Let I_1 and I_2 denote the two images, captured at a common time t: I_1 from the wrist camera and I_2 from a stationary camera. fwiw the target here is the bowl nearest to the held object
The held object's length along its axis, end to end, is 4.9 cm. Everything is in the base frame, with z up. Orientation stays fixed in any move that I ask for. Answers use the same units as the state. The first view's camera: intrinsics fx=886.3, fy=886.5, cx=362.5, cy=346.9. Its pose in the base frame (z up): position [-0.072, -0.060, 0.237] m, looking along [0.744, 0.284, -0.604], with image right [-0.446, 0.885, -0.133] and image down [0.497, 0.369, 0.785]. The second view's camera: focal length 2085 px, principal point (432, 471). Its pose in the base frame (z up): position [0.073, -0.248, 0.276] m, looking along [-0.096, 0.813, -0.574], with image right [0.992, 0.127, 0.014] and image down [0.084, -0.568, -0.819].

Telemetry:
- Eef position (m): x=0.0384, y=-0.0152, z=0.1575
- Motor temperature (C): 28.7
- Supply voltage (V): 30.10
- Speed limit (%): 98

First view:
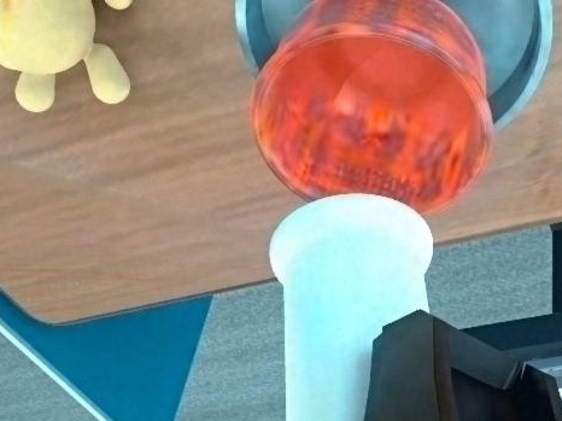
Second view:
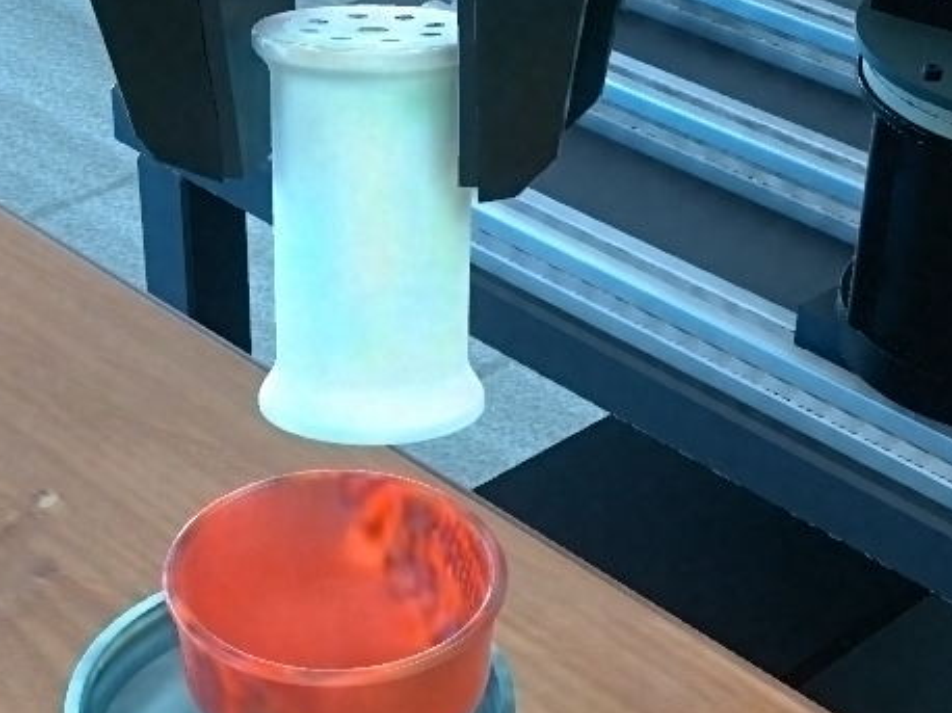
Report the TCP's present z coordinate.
0.1575
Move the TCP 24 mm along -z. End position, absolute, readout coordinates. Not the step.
x=0.0384, y=-0.0152, z=0.1335
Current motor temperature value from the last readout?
28.7 C
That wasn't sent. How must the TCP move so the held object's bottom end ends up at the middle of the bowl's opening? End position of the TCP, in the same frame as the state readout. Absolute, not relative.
x=0.0337, y=-0.0176, z=0.1323
